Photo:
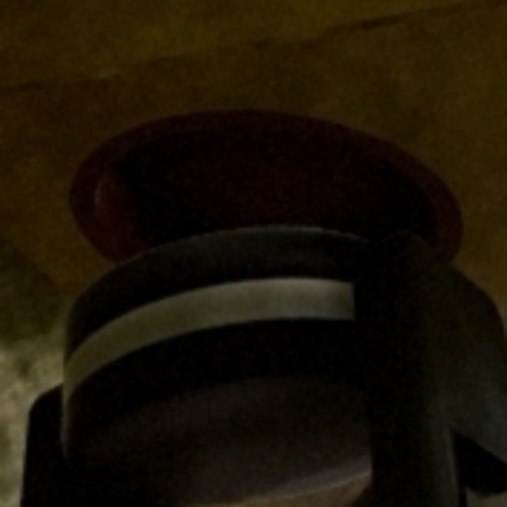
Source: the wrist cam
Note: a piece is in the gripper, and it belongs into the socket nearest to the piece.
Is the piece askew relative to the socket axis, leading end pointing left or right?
left
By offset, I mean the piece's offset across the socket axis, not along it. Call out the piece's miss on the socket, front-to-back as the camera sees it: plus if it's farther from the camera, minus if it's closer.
-1.9 mm
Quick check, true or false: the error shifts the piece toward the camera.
True
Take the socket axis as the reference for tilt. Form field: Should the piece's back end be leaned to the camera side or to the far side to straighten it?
The back end should be leaned 2° to the far side.
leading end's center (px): (245, 316)
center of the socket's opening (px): (266, 226)
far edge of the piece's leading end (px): (238, 388)
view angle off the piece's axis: 64 degrees
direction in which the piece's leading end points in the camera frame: [-0.14, -0.76, 0.63]
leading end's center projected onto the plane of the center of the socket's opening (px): (257, 217)
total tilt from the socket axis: 12 degrees
